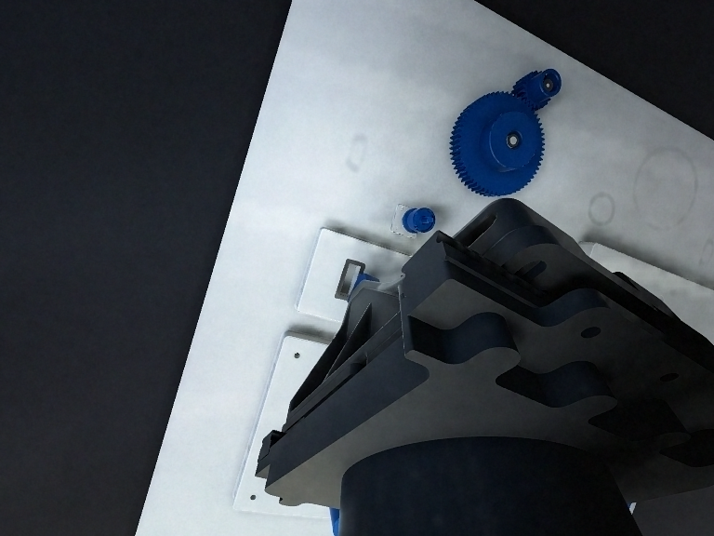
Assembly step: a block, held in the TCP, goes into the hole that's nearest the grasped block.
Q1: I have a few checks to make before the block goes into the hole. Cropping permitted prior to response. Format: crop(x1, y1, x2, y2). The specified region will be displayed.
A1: crop(320, 230, 420, 330)
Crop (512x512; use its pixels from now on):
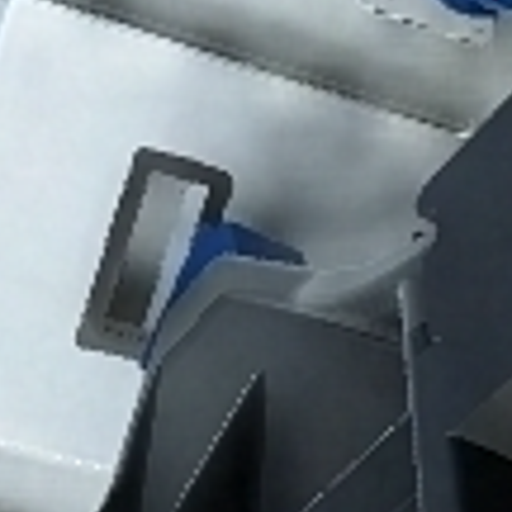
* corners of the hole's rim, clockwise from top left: (150, 169), (211, 187), (160, 346), (100, 329)
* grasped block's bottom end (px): (194, 303)
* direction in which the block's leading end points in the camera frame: [-0.29, -0.14, 0.95]
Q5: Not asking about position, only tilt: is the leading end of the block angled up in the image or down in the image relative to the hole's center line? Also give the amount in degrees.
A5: Hard to tell from this view: probably between 13° up and 15° down. A closer look or another angle would help.
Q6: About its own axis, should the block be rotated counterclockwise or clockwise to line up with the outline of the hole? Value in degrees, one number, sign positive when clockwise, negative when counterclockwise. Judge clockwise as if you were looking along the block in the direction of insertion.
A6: -7
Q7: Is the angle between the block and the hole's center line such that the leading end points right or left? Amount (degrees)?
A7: Can't tell exactly from this view: probably between 27° left and 1° right. A closer look or another angle would help.
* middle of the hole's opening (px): (155, 258)
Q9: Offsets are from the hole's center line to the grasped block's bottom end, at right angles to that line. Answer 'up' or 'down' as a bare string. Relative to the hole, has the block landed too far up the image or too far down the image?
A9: down
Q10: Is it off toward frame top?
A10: No
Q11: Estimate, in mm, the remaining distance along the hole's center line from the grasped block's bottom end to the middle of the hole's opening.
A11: Unclear from nearly end-on: roughly 0 to 4 mm. A look from the side would help.
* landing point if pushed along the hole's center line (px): (193, 302)
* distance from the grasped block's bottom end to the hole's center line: 7 mm
